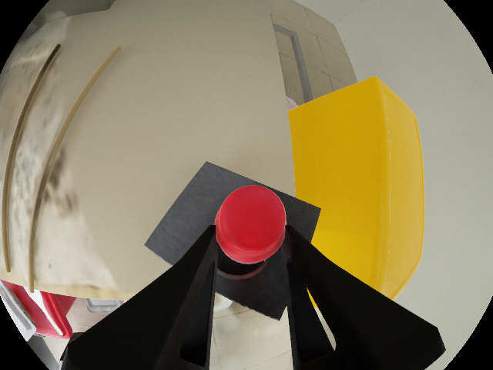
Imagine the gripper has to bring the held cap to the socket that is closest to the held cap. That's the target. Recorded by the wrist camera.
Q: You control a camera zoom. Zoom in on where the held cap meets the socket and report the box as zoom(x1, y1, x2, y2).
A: zoom(140, 150, 310, 320)
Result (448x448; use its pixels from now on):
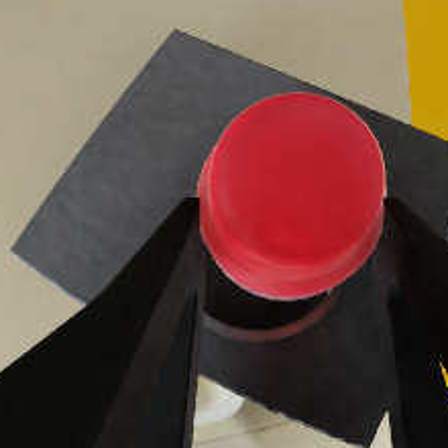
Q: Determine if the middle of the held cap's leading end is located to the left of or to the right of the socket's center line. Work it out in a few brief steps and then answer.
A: Leading end at (287, 215), socket at (259, 244)
Gap along the axis ≈ 3.8 mm
Pushed straight in, it lands at (287, 222)
Its miss has a component of 26.8 px to the right
Scale that way ≈ 4.81 px/mm
Offset = 26.8 / 4.81 = 5.6 mm
Final answer: Right
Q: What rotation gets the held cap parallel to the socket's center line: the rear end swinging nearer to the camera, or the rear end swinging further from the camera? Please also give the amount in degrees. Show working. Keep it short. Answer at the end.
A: If it were straight, the held cap would be seen about 20° from end-on
It's seen about 12° from end-on
Its rear end leans 20 - 12 = 8° nearer to the camera, so its leading end points further from the camera
Final answer: Further, 8°
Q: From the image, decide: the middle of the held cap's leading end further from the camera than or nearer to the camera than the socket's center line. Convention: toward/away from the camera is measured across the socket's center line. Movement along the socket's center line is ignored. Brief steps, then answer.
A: Leading end at (287, 215), socket at (259, 244)
Gap along the axis ≈ 3.8 mm
Pushed straight in, it lands at (287, 222)
Its miss has a component of 23.9 px further from the camera
Scale that way ≈ 4.51 px/mm
Offset = 23.9 / 4.51 = 5.3 mm
Final answer: Further
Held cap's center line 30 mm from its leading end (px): (297, 173)
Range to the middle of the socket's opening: 10.3 cm
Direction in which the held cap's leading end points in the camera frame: [-0.03, 0.45, 0.89]
